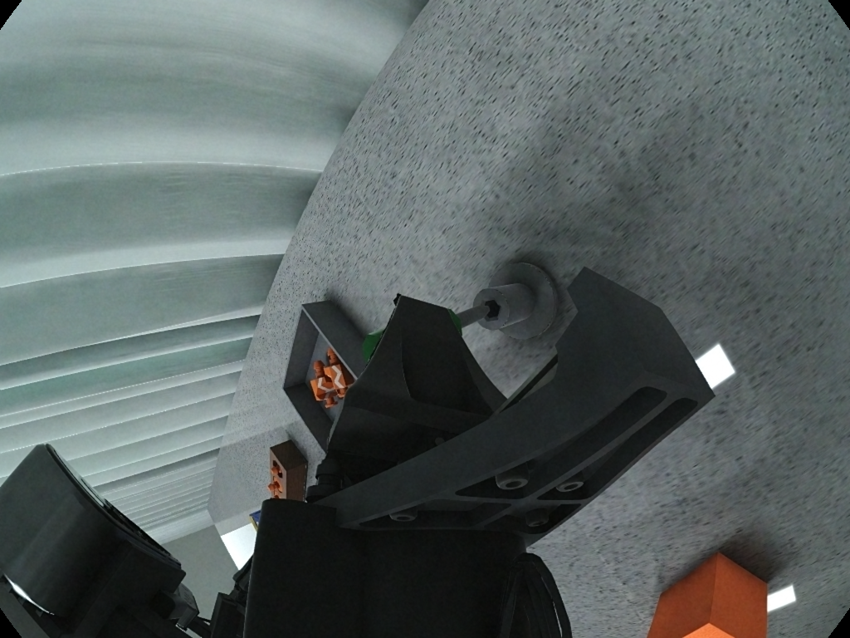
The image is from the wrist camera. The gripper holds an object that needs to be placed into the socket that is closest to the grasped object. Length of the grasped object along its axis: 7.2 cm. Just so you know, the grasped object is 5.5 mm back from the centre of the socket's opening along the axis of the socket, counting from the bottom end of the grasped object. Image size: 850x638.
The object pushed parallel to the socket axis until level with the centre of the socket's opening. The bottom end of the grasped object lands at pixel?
x=493, y=307
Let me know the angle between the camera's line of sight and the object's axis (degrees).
36
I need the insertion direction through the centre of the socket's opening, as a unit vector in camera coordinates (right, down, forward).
[0.65, -0.16, 0.74]
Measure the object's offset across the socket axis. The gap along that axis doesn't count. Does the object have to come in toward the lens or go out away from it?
out
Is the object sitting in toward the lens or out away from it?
in
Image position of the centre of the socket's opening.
x=490, y=309
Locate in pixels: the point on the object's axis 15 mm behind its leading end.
x=470, y=316
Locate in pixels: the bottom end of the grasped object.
x=487, y=308
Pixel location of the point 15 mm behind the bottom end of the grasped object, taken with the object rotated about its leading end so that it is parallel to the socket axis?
x=471, y=313
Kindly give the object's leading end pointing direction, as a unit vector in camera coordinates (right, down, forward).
[0.68, -0.26, 0.69]
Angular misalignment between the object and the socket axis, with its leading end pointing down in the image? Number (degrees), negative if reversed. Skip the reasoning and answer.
-5
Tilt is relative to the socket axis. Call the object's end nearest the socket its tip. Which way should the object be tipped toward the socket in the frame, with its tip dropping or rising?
dropping
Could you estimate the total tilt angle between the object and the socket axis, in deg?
7
